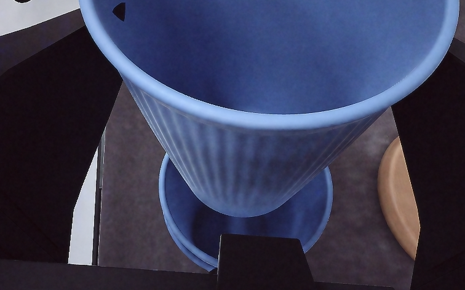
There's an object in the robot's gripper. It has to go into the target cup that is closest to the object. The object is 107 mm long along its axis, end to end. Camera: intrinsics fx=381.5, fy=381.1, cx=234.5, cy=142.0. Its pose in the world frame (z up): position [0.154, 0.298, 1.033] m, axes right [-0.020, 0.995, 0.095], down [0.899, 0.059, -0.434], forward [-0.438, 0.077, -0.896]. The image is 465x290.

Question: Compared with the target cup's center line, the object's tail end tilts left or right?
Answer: Left
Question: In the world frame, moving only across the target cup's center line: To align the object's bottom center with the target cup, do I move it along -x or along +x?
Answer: +x
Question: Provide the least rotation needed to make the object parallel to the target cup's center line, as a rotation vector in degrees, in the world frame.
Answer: [-3, 1, 0]
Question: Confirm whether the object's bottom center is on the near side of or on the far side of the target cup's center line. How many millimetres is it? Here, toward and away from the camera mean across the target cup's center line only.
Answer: Far side, 7.3 mm
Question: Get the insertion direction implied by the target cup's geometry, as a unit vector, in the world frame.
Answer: [0.00, 0.00, -1.00]
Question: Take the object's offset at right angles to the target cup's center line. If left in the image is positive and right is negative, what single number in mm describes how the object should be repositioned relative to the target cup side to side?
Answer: -5.3 mm
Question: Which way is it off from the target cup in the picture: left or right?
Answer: Left
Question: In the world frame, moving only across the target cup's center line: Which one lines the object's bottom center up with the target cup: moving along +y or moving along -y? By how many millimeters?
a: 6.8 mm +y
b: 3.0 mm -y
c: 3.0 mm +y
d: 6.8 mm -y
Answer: c
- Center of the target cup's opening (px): [247, 180]
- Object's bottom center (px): [242, 159]
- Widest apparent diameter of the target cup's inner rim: 165 px
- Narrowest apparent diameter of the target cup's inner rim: 153 px
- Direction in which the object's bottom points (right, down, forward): [-0.04, 0.45, 0.89]
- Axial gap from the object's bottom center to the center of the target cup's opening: 4.4 mm
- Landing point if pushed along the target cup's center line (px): [241, 163]
